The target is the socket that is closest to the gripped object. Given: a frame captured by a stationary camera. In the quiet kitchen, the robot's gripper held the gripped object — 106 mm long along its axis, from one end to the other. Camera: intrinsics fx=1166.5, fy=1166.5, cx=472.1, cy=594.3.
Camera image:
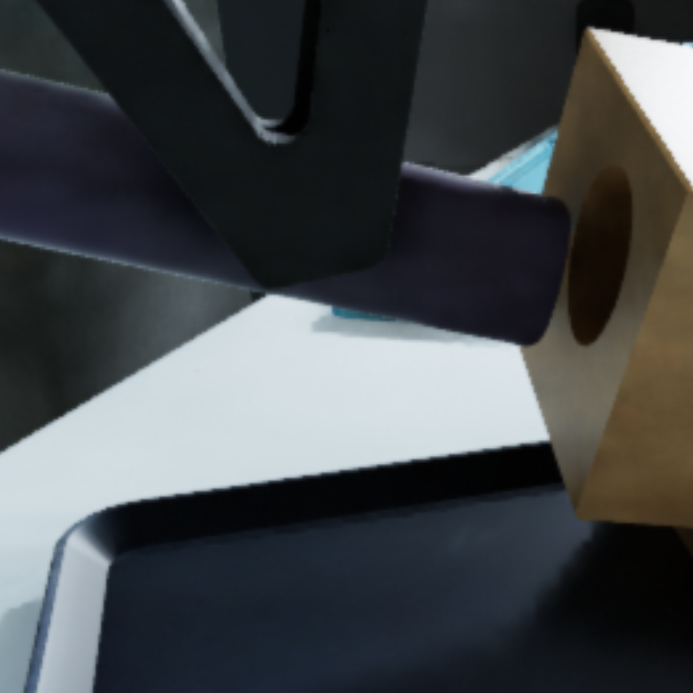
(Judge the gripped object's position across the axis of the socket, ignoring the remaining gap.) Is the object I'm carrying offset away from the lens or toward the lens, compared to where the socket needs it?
It's offset away from the lens.
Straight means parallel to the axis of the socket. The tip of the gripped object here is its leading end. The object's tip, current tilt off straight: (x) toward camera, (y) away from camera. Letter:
x
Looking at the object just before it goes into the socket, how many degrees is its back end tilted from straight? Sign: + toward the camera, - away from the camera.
-6°
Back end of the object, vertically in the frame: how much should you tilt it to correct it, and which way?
4°, down
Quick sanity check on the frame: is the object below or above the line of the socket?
Below
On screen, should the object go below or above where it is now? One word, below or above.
above
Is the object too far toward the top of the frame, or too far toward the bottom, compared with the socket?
Too far toward the bottom
